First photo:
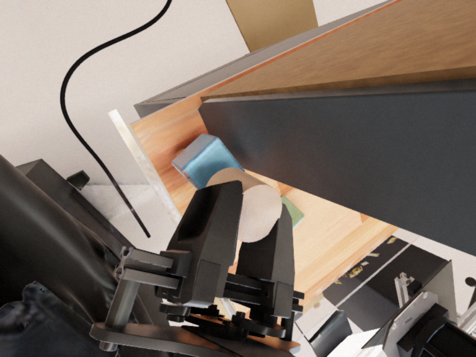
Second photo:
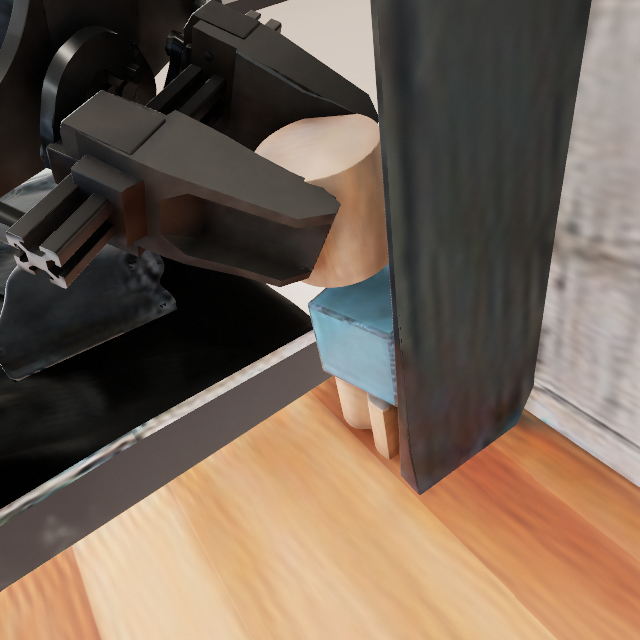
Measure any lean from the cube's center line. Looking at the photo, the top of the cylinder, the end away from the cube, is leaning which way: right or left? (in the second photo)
left
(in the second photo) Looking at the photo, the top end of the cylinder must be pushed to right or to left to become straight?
right
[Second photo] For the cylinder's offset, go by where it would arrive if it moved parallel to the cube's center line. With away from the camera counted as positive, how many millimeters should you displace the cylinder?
2.7 mm
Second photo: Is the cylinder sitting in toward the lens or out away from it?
in
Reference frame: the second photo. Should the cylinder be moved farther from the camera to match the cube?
Yes
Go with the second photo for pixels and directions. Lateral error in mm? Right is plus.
-8.3 mm
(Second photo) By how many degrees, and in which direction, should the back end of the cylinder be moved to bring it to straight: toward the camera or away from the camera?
5°, away from the camera
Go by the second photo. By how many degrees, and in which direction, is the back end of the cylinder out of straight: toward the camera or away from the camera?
5°, toward the camera
